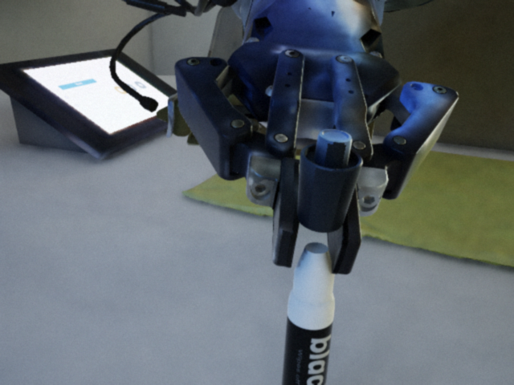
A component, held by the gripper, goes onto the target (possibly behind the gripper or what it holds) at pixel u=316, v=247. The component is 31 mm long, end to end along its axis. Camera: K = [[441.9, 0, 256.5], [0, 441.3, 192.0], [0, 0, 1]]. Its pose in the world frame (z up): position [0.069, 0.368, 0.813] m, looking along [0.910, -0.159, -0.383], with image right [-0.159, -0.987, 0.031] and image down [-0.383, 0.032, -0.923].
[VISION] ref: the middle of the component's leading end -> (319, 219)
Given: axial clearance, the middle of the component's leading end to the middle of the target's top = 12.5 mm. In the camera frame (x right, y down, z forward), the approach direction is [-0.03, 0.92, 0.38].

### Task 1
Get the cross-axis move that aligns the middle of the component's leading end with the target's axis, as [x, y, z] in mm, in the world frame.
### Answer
[2.9, -0.8, 0.0]
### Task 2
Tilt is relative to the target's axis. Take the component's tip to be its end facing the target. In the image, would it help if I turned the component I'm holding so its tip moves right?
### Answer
Yes
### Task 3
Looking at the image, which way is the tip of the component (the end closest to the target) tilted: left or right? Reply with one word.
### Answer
left
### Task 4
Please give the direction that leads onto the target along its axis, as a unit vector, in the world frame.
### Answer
[0.00, 0.00, -1.00]
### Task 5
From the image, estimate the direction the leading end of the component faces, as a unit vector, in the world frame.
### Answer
[0.15, 0.02, -0.99]
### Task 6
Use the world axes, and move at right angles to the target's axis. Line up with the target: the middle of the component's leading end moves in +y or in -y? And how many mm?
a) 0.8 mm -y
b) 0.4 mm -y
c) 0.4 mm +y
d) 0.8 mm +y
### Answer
a
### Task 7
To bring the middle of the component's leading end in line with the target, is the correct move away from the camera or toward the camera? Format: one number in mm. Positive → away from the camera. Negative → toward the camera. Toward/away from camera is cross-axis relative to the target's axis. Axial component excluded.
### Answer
3.0
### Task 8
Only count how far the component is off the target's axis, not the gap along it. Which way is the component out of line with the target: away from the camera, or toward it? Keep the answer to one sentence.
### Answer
It is out of line toward the camera.
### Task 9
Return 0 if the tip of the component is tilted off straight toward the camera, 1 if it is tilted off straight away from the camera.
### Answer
1
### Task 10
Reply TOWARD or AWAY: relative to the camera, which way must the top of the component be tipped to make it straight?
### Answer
AWAY
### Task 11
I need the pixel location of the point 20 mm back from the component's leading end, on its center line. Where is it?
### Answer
(329, 166)
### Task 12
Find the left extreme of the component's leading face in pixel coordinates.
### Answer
(296, 215)
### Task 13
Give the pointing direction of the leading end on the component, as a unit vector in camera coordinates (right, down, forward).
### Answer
[-0.08, 0.85, 0.51]
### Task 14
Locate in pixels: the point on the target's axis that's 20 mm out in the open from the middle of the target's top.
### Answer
(321, 195)
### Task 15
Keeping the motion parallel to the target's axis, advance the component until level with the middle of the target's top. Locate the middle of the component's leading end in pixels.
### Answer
(316, 252)
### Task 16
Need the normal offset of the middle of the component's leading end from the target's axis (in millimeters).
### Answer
3.0 mm
